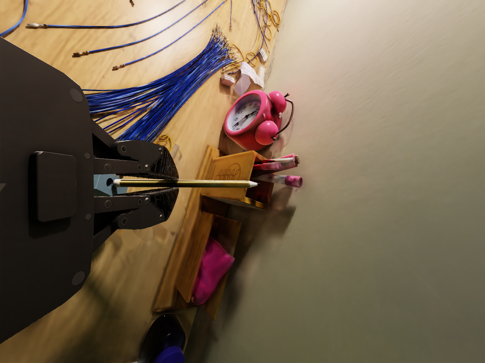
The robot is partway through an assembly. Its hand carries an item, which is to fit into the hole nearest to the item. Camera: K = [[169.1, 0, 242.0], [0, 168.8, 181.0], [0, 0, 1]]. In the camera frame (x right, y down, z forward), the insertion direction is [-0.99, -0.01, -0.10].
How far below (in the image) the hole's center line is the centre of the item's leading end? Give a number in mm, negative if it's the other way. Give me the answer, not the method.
-0.1
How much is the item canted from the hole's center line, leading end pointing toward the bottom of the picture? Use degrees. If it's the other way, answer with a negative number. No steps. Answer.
0
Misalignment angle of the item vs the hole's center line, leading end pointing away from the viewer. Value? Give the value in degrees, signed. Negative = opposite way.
-1
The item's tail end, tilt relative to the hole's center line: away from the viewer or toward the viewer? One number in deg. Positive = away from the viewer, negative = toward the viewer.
1
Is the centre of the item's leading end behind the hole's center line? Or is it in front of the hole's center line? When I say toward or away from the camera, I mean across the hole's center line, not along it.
behind
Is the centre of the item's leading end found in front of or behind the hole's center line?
behind
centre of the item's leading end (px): (115, 183)
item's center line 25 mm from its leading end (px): (139, 183)
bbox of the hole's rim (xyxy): [106, 178, 113, 188]
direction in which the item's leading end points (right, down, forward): [-0.99, -0.01, -0.12]
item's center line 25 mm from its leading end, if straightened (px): (139, 183)
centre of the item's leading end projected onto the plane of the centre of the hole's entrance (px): (113, 183)
